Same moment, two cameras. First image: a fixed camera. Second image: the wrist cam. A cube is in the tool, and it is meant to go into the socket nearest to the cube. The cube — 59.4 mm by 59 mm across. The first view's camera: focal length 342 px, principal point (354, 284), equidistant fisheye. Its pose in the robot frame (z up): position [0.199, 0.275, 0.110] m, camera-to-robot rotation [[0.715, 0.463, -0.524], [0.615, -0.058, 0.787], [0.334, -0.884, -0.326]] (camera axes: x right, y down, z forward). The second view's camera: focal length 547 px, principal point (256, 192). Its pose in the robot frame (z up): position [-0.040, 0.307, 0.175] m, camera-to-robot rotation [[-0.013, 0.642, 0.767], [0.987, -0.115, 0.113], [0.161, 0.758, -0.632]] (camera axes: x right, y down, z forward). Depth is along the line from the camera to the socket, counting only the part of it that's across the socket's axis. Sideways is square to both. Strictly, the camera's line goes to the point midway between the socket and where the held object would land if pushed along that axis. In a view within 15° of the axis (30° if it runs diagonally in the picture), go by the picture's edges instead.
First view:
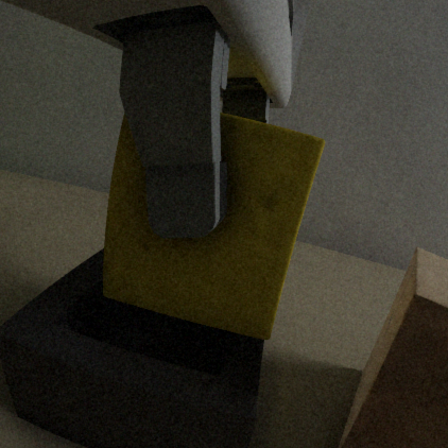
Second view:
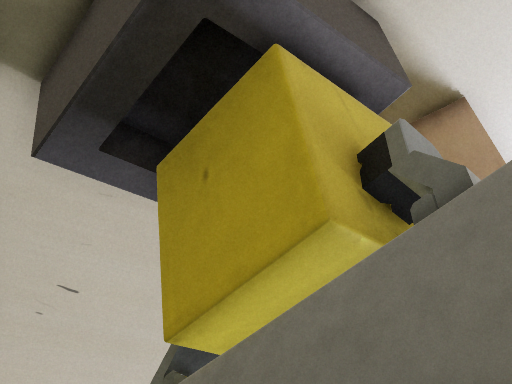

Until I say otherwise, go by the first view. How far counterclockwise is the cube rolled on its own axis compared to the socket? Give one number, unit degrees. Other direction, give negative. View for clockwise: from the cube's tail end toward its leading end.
-1.4
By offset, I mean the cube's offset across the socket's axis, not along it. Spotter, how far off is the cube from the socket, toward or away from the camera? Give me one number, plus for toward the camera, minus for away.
-5.5 mm
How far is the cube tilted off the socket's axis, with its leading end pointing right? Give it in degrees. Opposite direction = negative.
1.2
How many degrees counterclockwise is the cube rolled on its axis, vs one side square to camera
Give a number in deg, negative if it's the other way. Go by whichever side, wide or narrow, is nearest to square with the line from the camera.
-11.6
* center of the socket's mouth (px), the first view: (158, 306)
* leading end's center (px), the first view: (203, 284)
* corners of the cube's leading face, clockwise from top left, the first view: (101, 297), (163, 245), (280, 275), (269, 342)
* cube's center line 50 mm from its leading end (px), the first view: (230, 157)
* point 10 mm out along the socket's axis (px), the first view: (161, 283)
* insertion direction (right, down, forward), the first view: [-0.33, 0.88, 0.33]
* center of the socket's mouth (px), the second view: (224, 128)
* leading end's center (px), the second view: (279, 147)
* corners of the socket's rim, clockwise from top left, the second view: (204, 16), (348, 107), (238, 205), (97, 149)
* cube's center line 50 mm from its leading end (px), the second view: (311, 273)
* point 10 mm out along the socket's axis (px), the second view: (228, 149)
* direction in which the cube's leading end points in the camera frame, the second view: [-0.15, -0.75, 0.65]
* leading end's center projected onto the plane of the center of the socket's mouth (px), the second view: (274, 128)
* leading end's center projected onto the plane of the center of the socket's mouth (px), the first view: (200, 305)
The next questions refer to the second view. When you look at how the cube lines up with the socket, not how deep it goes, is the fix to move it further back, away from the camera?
No
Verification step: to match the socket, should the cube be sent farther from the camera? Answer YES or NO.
NO
